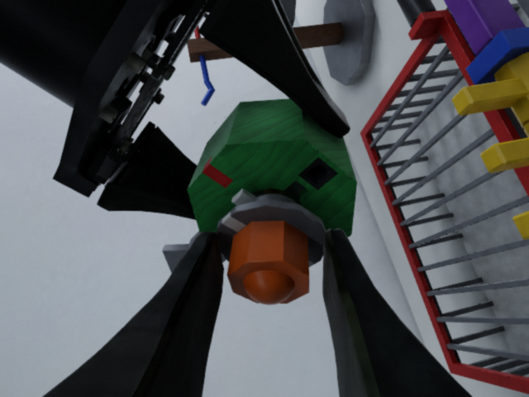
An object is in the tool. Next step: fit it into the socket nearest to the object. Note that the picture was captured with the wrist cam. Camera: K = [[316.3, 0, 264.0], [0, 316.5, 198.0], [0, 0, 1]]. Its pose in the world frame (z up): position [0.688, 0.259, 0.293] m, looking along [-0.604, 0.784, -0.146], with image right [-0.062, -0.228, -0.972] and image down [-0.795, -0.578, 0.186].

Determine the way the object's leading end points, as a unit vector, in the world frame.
[0.12, 0.95, -0.29]

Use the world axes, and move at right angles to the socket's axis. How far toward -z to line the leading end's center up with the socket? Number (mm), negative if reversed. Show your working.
Move to the right ≈ -0.1 mm, along [-0.08, -0.28, -0.96]
Move away from the viewer ≈ 3.3 mm, along [-1.00, 0.02, 0.08]
z: -0.1 × -0.96 + 3.3 × 0.08 = 0.4 mm
Final answer: -0.4

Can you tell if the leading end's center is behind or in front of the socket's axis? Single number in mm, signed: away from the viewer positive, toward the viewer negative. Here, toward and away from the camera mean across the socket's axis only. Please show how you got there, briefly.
Leading end at [273, 212], socket at [272, 213]
Gap along the axis ≈ 3.5 mm
Pushed straight in, it lands at [273, 207]
Its miss has a component of 6.2 px toward the viewer
Scale that way ≈ 1.88 px/mm
Offset = 6.2 / 1.88 = 3.3 mm
Final answer: -3.3

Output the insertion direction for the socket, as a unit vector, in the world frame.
[0.00, 0.96, -0.28]

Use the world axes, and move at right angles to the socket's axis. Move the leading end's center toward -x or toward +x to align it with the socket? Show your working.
Move to the right ≈ -0.1 mm, along [-0.08, -0.28, -0.96]
Move away from the viewer ≈ 3.3 mm, along [-1.00, 0.02, 0.08]
x: -0.1 × -0.08 + 3.3 × -1.0 = -3.3 mm
Final answer: -x

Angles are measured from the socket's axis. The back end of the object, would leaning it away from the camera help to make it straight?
No
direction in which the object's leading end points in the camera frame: [0.06, -0.70, 0.71]
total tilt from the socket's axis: 7 degrees
